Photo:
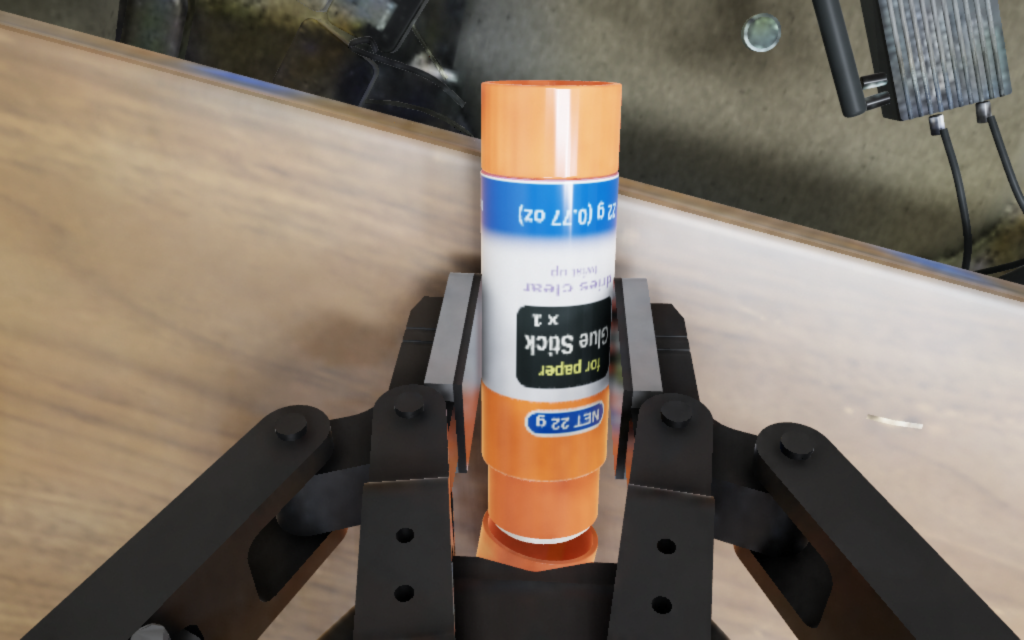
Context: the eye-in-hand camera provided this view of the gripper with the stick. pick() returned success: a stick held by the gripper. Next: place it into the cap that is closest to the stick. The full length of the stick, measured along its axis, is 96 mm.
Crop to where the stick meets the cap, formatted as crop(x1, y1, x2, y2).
crop(170, 60, 750, 640)
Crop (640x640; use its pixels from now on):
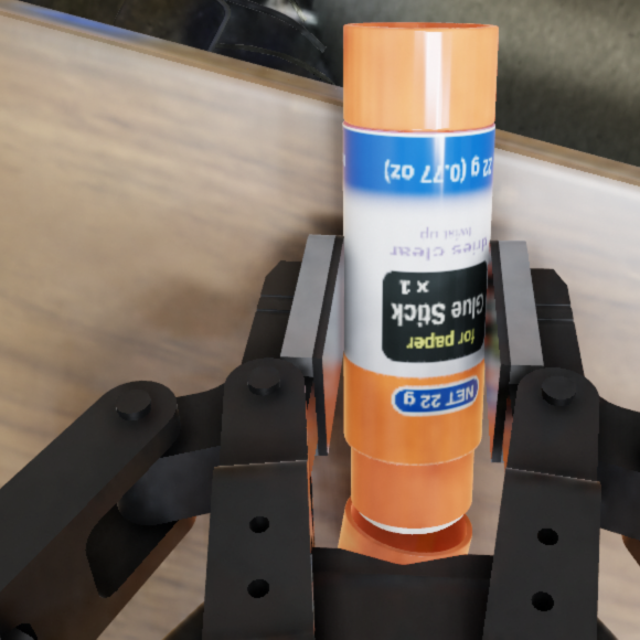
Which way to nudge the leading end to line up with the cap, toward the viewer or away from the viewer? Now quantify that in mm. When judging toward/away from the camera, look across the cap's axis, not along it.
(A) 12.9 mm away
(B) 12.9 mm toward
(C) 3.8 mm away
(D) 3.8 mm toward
C
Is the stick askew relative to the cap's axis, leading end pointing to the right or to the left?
Right
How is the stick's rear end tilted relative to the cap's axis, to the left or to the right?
Left
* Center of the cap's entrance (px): (409, 517)
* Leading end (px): (411, 506)
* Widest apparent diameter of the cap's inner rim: 118 px
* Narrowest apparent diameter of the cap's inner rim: 62 px
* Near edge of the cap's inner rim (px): (402, 549)
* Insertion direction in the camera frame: [-0.17, 0.94, 0.31]
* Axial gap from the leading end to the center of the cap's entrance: 4.9 mm
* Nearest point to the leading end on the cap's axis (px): (413, 497)
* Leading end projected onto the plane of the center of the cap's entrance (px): (406, 526)
